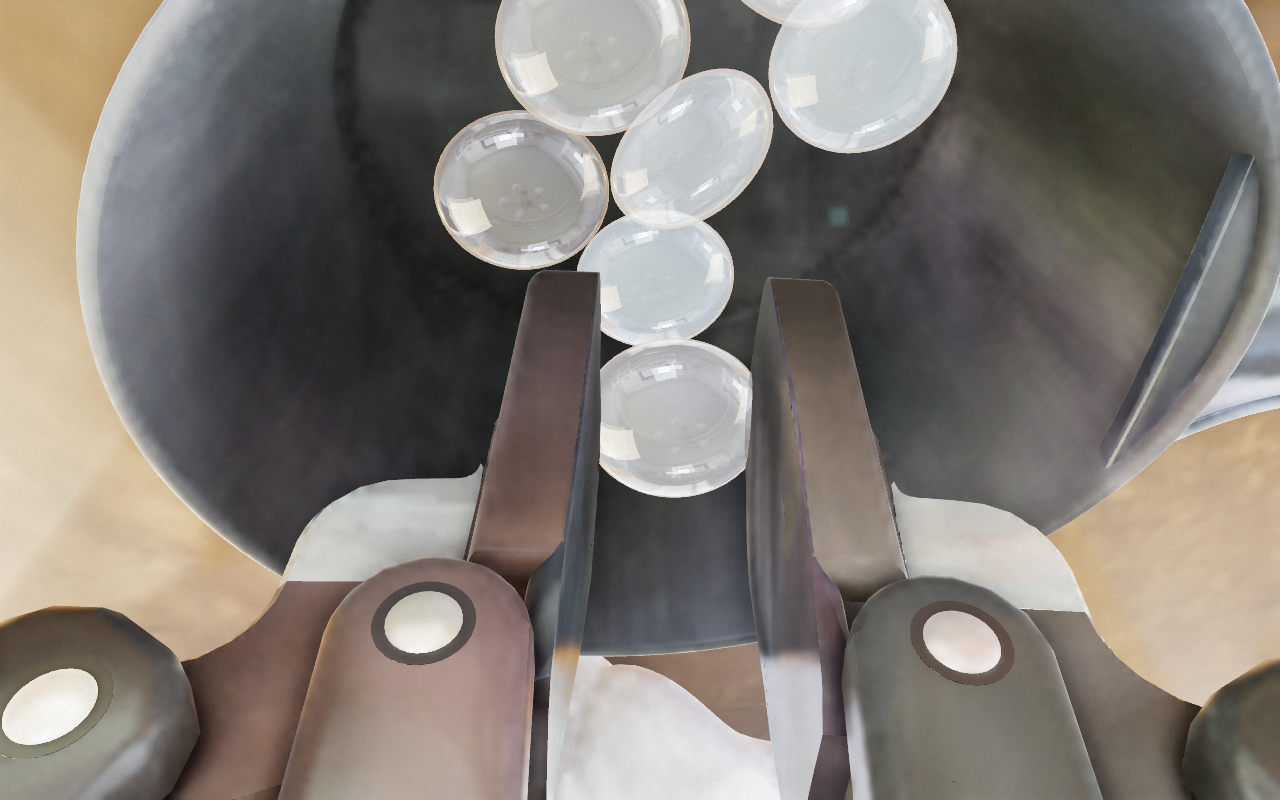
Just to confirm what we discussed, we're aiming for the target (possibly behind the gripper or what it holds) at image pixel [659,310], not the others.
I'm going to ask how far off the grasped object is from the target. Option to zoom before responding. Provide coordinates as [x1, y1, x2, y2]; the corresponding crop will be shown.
[500, 140, 820, 460]
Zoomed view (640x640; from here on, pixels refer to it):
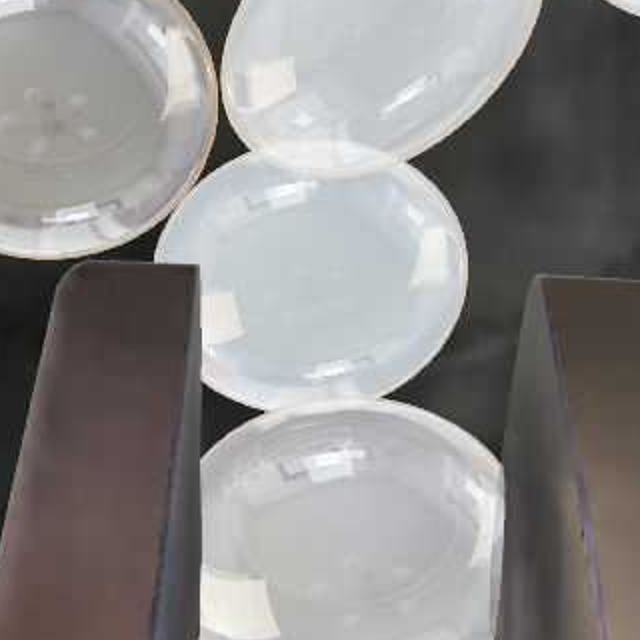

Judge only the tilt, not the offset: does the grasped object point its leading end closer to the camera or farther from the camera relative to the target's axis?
Farther

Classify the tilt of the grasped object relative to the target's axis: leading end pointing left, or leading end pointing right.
Right
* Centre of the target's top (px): (319, 341)
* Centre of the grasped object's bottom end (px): (347, 519)
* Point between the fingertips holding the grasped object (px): (357, 441)
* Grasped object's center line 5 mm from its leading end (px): (348, 579)
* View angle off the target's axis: 41°
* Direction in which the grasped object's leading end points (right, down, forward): [0.02, -0.61, 0.79]
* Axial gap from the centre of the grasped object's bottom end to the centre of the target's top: 14.5 mm
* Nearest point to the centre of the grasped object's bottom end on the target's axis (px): (346, 518)
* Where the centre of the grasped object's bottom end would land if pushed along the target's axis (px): (320, 342)
